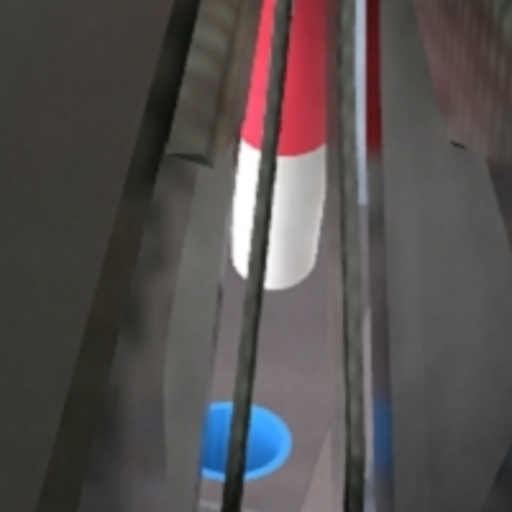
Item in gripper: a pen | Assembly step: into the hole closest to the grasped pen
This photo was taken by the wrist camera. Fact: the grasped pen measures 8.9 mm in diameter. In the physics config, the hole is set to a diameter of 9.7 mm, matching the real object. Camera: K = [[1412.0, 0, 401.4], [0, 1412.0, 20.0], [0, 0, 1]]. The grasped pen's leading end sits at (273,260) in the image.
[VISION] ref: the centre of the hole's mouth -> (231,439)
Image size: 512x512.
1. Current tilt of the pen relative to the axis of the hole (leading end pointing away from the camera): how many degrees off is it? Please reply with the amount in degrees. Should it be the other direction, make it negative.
21

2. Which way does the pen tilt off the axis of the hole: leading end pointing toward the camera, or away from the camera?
Away

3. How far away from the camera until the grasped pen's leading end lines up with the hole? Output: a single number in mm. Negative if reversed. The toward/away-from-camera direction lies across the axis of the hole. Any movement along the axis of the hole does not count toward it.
-2.6

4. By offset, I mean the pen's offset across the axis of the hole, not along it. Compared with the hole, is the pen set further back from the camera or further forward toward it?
Further back

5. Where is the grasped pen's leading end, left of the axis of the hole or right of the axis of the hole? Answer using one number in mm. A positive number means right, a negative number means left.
2.5
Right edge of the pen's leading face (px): (314,263)
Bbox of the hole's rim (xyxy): [181, 408, 281, 473]
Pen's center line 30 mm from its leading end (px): (291,35)
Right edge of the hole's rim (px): (281,442)
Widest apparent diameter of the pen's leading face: 83 px
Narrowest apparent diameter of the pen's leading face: 67 px
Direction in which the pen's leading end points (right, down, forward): [-0.11, 0.72, 0.68]
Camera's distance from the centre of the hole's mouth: 14.6 cm
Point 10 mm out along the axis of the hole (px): (238,355)
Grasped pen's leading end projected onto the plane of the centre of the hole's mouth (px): (258,424)
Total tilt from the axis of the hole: 21°
